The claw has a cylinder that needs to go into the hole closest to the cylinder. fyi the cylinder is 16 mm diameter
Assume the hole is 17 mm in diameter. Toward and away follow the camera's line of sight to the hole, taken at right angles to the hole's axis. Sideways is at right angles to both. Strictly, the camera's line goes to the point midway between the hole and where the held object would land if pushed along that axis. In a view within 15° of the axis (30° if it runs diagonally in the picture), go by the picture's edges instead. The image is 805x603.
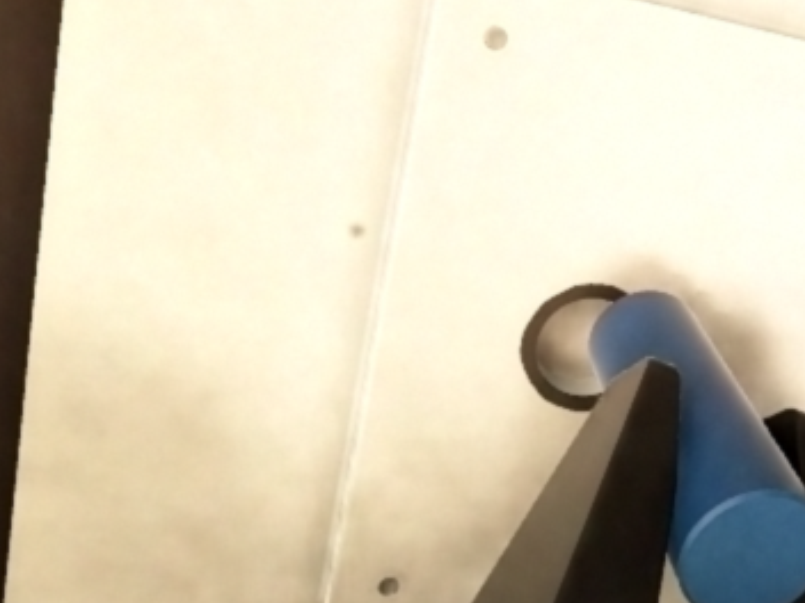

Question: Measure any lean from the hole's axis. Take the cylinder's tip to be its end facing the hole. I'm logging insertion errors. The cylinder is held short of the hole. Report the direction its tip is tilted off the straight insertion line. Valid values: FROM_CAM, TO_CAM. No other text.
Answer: TO_CAM
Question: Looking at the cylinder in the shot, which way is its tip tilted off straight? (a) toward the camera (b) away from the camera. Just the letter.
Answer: a
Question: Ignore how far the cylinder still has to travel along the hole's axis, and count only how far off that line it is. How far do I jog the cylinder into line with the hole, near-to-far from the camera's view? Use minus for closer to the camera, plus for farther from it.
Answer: +5.7 mm
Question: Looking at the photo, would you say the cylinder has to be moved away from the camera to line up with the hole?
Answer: Yes
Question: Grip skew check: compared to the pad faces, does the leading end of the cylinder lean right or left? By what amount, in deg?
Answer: 0°
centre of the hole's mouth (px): [589, 348]
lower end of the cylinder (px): [643, 340]
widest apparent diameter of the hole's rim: 107 px
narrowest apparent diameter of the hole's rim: 96 px
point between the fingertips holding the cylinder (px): [700, 394]
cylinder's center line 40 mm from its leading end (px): [728, 506]
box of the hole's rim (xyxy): [536, 298, 641, 398]
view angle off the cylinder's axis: 30°
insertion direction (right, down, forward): [-0.26, -0.29, 0.92]
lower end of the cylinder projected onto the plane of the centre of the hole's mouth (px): [614, 296]
